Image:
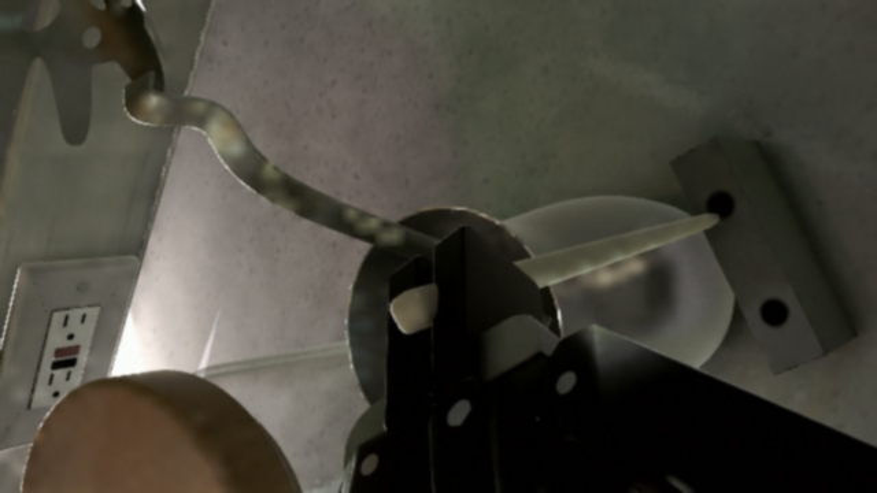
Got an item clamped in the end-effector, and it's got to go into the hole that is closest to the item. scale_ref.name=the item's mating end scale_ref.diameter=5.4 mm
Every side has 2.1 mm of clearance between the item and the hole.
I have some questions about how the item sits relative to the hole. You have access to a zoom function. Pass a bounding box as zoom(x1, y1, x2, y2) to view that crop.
zoom(670, 160, 810, 300)
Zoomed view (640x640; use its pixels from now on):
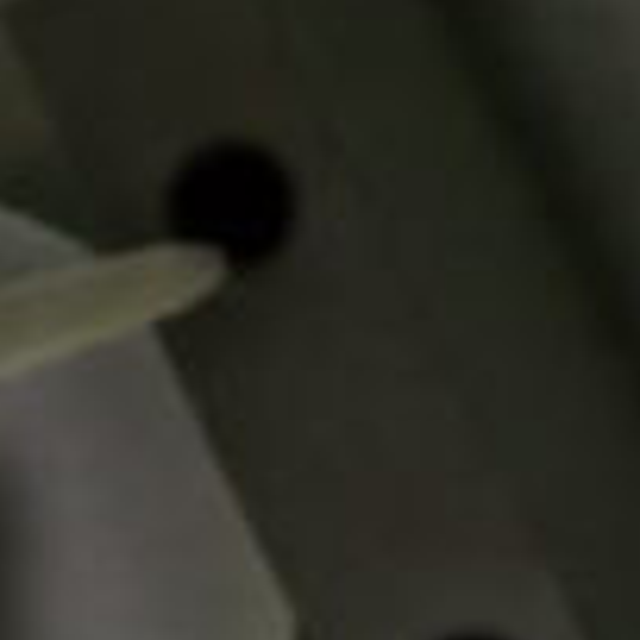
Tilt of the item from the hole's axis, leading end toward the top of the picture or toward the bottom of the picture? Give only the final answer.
Up
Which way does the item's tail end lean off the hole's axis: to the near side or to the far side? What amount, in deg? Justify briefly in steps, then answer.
If it were straight, the item would be seen about 19° from end-on
It's seen about 12° from end-on
Its tail end leans 19 - 12 = 7° to the near side, so its leading end points to the far side
Final answer: Near side, 7 degrees
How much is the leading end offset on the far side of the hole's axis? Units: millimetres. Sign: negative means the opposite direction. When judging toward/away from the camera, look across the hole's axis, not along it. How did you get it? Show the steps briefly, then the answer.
Leading end at [212, 264], hole at [231, 205]
Gap along the axis ≈ 2.3 mm
Pushed straight in, it lands at [222, 264]
Its miss has a component of 12.8 px to the far side
Scale that way ≈ 12.25 px/mm
Offset = 12.8 / 12.25 = 1.0 mm
Final answer: 1.0
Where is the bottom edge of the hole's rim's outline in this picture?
[235, 265]
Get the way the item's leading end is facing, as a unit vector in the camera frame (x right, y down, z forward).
[0.47, -0.09, 0.88]
